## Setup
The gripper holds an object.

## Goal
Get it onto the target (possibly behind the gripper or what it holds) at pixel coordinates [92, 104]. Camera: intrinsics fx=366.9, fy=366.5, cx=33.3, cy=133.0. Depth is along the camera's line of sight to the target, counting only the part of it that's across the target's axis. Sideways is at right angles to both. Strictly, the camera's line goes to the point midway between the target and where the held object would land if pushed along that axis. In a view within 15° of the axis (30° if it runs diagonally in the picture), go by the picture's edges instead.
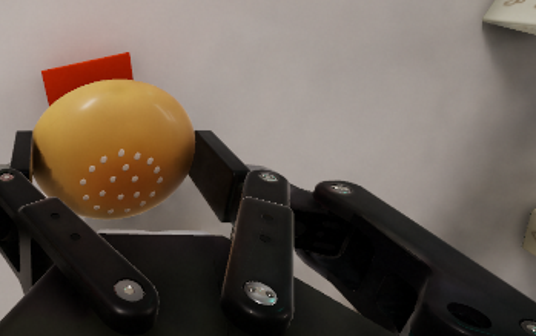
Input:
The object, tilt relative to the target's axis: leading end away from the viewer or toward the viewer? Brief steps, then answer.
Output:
If it were straight, the object would be seen about 27° from end-on
It's seen about 38° from end-on
Its back end leans 38 - 27 = 11° away from the viewer, so its leading end points toward the viewer
Answer: toward
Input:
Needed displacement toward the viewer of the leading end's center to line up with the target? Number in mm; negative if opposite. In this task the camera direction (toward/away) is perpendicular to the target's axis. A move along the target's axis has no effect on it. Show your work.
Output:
Leading end at (109, 152), target at (92, 104)
Gap along the axis ≈ 8.1 mm
Pushed straight on, it lands at (107, 145)
Its miss has a component of 42.6 px away from the viewer
Scale that way ≈ 1.97 px/mm
Offset = 42.6 / 1.97 = 21.6 mm
Answer: +21.6
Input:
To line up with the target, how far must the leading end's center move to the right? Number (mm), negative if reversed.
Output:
-0.8
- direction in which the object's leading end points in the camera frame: [0.01, -0.56, 0.83]
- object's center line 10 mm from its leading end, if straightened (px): (112, 162)
